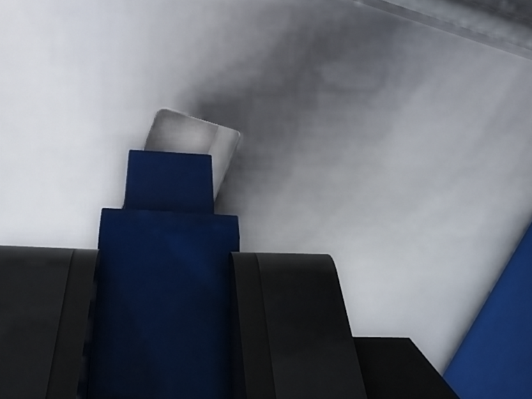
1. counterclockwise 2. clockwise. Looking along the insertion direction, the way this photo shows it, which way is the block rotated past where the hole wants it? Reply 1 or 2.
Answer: 1
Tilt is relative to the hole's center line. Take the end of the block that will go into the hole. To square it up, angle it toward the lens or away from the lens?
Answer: Away from the lens
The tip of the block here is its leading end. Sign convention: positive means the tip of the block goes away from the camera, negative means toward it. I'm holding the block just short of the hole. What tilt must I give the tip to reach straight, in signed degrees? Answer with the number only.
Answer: 5
